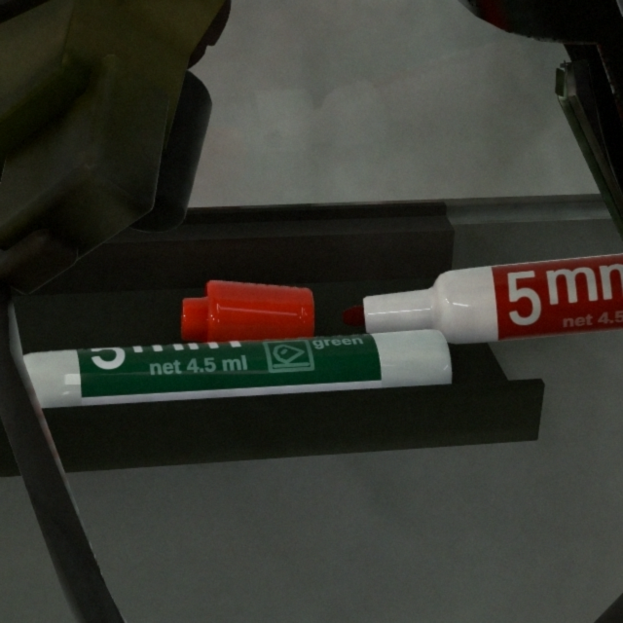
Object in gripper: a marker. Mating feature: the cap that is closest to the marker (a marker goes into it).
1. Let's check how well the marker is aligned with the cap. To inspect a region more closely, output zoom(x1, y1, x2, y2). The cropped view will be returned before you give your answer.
zoom(280, 200, 480, 400)
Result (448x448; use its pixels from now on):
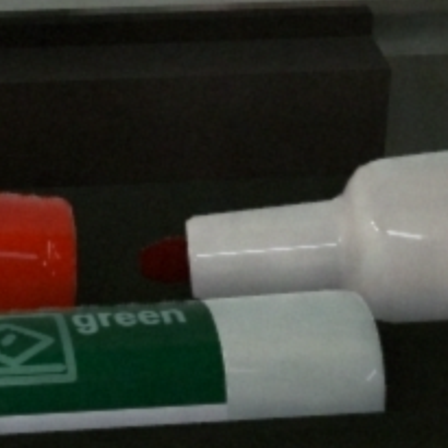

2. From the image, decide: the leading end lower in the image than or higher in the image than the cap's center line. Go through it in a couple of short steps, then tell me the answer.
Leading end at [140, 263], cap at [66, 272]
Gap along the axis ≈ 7.4 mm
Pushed straight in, it lands at [70, 262]
Its miss has a component of 9.9 px toward the top of the picture
Scale that way ≈ 9.62 px/mm
Offset = 9.9 / 9.62 = 1.0 mm
Final answer: higher

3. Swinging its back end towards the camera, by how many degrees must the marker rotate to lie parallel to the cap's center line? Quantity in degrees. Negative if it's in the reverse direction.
-11

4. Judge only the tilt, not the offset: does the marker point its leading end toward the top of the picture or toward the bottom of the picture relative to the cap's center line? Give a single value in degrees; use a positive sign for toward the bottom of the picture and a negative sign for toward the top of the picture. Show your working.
Leading end at [140, 263]
20 mm back along its center line: [333, 245]
If it were straight, that would be at [330, 267]
The difference has a component of 21.1 px toward the top of the picture
At about 9.6 px/mm, that's 21.1 / 9.6 = 2.2 mm
Its back end leans asin(2.2 / 20) = 6° that way, so its leading end points toward the bottom of the picture
Final answer: 6
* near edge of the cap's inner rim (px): [75, 272]
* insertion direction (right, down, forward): [-0.99, -0.02, -0.14]
